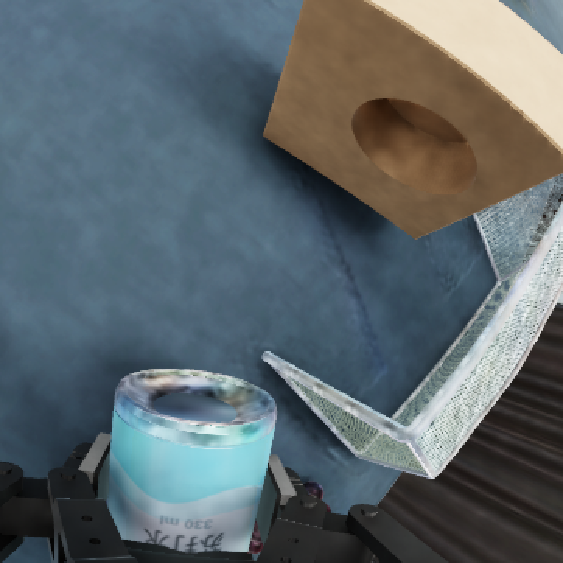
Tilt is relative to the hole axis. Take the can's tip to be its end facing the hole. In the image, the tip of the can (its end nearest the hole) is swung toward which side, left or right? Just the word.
left
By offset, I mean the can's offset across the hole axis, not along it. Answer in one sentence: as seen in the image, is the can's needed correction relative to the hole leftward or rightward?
Its needed correction is rightward.
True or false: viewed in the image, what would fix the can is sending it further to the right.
True
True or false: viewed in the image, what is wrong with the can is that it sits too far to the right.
False
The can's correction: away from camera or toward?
Away from the camera.
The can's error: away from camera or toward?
Toward the camera.
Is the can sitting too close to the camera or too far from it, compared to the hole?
Too close
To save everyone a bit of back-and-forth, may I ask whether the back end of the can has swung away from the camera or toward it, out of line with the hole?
Away
